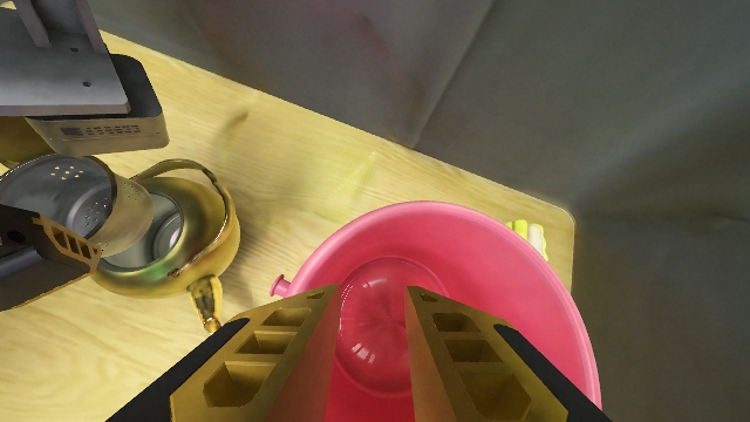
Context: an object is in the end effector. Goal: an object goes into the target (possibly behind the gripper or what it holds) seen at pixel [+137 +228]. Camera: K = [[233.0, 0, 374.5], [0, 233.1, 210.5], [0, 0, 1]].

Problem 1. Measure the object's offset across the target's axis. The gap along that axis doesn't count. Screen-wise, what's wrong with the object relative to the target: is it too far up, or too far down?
It's too far up on the screen.

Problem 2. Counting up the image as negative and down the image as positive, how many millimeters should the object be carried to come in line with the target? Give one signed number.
+4.2 mm

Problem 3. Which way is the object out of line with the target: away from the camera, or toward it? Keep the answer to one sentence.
It is out of line toward the camera.

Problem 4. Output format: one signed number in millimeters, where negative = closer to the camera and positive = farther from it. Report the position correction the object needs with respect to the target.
4.4

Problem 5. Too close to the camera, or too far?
Too close.
